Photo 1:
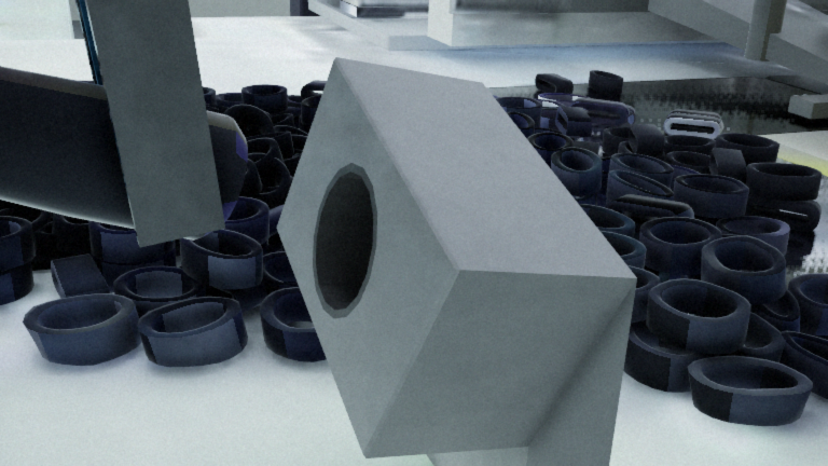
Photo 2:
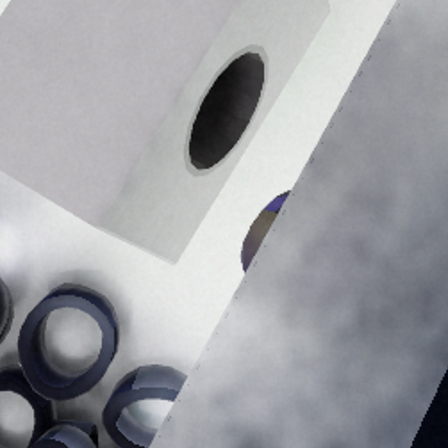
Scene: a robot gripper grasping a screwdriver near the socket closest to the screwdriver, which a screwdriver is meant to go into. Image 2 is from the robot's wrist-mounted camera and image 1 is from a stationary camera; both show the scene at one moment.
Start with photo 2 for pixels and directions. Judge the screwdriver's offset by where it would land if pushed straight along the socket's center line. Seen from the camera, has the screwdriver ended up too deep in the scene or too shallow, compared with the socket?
Too shallow
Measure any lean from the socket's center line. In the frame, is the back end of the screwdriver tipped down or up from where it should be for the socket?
down
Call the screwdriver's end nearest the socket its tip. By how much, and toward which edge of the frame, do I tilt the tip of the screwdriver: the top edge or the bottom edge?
2° toward the bottom edge
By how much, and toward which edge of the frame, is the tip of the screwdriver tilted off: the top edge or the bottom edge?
2° toward the top edge
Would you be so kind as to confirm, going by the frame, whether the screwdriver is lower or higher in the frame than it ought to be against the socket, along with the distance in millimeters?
Lower, 17.5 mm
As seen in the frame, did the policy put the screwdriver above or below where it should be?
Below
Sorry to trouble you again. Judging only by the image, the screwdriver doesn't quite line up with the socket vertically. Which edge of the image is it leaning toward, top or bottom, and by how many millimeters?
Bottom, 17.5 mm
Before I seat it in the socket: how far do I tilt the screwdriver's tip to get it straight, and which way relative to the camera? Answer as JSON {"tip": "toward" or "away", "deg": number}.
{"tip": "toward", "deg": 7}
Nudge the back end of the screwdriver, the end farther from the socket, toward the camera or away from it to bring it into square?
Away from it
